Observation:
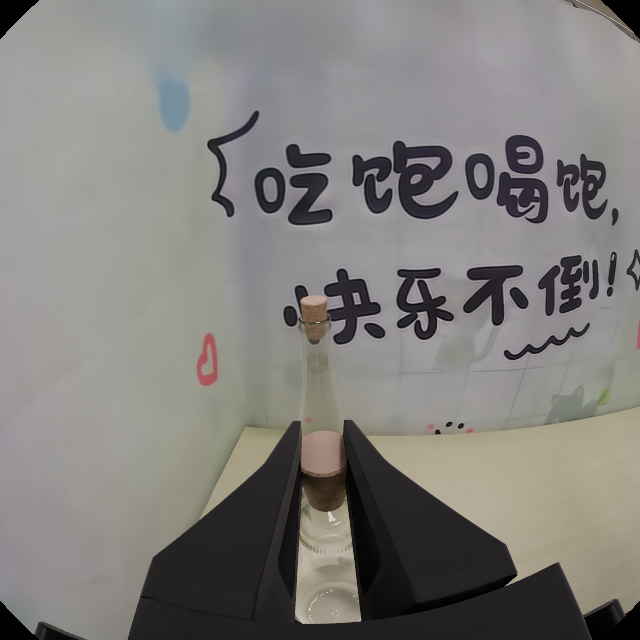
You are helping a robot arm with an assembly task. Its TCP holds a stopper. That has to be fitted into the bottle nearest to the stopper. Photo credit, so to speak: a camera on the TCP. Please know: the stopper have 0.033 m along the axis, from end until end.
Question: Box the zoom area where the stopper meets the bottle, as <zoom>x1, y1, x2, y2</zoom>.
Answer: <zoom>270, 430, 420, 580</zoom>
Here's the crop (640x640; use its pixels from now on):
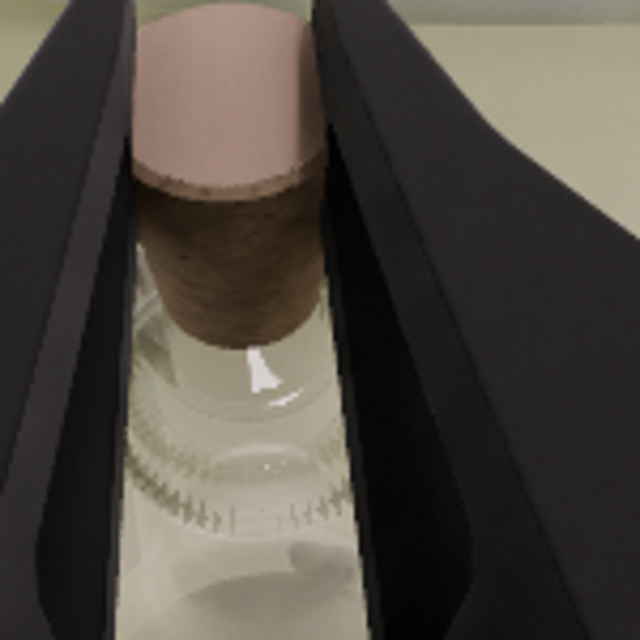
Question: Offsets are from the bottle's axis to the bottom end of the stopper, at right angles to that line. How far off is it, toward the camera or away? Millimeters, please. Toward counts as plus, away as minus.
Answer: -7.9 mm
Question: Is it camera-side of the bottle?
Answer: No.
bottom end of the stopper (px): (241, 286)
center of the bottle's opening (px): (249, 360)
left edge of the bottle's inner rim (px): (139, 366)
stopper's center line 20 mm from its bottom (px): (232, 179)
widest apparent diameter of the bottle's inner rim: 219 px
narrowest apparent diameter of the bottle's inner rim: 178 px
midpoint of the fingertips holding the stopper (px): (223, 9)
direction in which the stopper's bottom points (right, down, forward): [0.05, 0.91, 0.41]
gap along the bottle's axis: 0.26 cm
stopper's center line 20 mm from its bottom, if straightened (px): (232, 177)
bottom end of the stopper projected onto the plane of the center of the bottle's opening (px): (242, 298)
